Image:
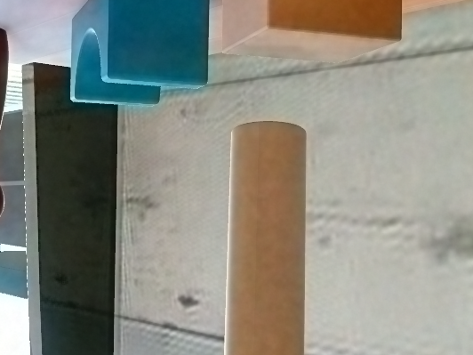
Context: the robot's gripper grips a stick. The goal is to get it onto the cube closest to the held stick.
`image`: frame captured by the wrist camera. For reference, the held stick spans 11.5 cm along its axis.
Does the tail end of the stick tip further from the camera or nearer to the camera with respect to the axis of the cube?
nearer

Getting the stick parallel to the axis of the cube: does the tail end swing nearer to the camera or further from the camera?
further

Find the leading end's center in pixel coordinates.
(268, 131)

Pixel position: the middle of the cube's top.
(307, 47)

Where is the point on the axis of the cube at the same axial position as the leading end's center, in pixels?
(306, 133)

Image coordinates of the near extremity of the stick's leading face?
(267, 120)

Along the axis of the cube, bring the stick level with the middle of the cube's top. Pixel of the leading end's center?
(270, 42)

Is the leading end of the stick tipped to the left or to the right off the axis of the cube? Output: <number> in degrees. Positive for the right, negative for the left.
-0.6

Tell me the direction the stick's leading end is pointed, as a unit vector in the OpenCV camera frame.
[0.02, -0.98, 0.21]

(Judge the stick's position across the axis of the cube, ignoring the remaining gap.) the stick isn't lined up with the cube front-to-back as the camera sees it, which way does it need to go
back, away from the camera

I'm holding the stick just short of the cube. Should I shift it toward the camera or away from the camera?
I should shift it away from the camera.

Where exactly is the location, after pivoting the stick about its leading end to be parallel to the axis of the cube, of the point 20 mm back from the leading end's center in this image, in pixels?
(267, 228)

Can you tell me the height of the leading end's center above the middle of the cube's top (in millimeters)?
18.2
